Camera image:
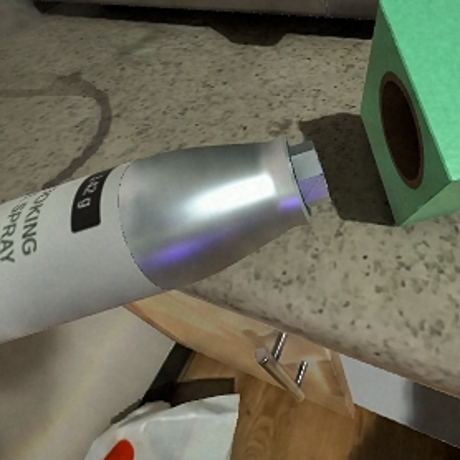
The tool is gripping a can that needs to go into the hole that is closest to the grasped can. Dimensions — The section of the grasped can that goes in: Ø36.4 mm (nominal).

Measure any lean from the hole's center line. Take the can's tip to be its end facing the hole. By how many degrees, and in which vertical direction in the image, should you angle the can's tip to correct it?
4° down
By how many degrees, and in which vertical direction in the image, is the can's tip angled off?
4° up
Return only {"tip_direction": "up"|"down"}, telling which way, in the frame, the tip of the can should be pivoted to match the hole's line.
{"tip_direction": "down"}
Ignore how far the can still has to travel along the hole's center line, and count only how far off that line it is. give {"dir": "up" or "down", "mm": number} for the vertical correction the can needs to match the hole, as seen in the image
{"dir": "up", "mm": 7.7}
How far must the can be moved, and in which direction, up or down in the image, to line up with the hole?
7.7 mm up
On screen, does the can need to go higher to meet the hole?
Yes
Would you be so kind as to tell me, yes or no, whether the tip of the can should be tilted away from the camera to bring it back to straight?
Yes
